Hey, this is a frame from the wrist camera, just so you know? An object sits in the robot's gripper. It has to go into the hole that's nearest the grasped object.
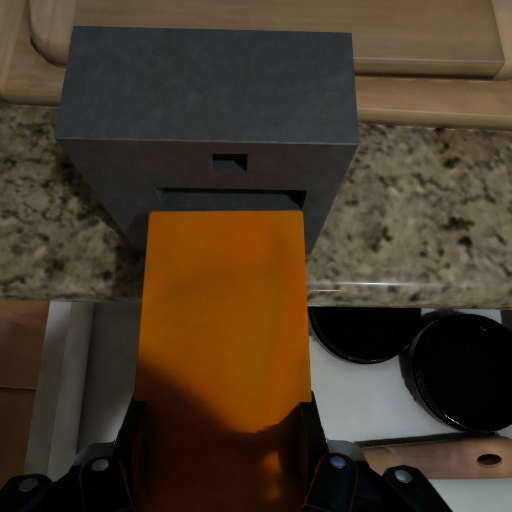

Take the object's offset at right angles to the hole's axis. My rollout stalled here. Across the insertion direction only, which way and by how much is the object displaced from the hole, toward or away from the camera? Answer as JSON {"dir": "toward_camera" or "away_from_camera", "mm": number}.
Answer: {"dir": "toward_camera", "mm": 3.6}

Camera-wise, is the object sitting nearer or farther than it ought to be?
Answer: nearer

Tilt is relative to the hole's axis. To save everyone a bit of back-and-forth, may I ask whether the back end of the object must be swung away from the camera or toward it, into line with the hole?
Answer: Toward

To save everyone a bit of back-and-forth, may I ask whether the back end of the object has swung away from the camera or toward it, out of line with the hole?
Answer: Away

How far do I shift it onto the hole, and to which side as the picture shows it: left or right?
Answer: 1.6 mm to the right

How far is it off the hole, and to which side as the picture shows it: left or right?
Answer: 1.6 mm to the left

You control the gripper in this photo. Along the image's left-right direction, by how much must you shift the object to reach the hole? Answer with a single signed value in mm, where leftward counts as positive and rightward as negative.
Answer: -1.6 mm
